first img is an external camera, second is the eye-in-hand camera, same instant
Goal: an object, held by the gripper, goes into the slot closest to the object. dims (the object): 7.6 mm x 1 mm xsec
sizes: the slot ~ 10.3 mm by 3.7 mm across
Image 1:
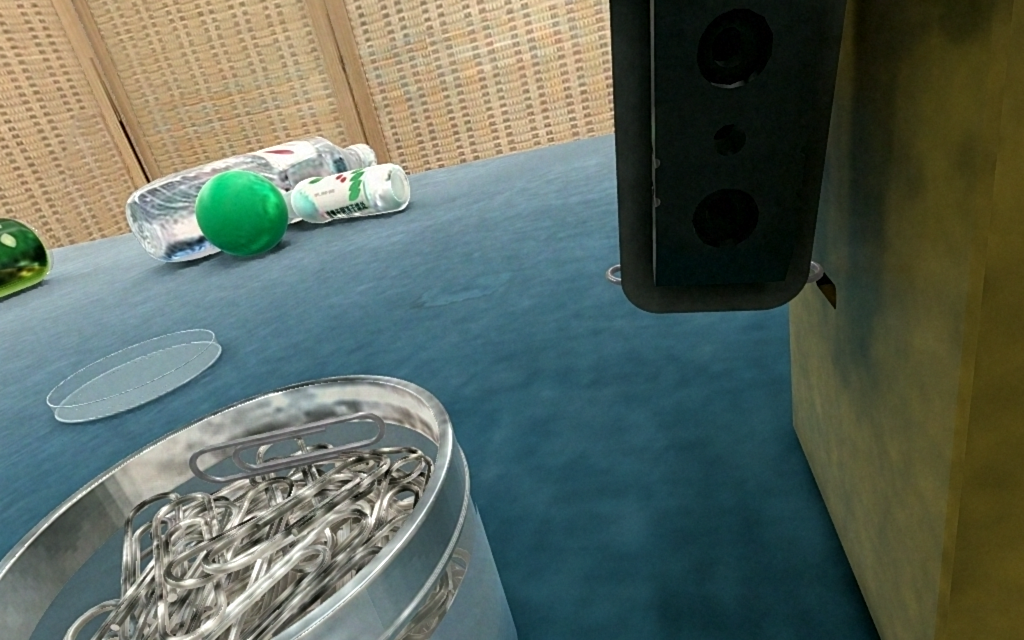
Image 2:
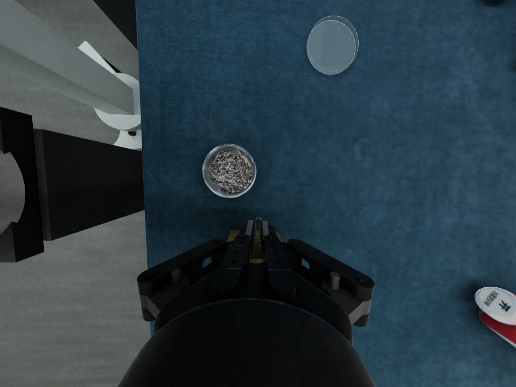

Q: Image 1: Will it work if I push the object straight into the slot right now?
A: No. Tilt the object's tail end 5.8 degrees down in the image and 3.8 degrees farther from the camera, pivoting on its leading end. Turn it 3.8 degrees counterclockwise, as seen from its tail end. Move the object 2.3 mm down in the image and 5.8 mm farther from the camera. Then push it straight in.
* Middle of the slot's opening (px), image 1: [825, 285]
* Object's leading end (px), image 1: [822, 269]
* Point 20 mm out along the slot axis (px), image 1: [681, 302]
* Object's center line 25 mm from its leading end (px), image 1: [633, 275]
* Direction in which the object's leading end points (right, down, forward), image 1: [0.98, -0.02, -0.20]
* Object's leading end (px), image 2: [257, 242]
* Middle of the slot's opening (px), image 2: [261, 242]
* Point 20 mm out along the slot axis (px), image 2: [261, 224]
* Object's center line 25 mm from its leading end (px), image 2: [257, 220]
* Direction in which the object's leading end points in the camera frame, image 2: [-0.01, 0.97, 0.22]
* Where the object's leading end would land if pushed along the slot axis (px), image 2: [257, 243]
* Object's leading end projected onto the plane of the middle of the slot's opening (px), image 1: [834, 267]
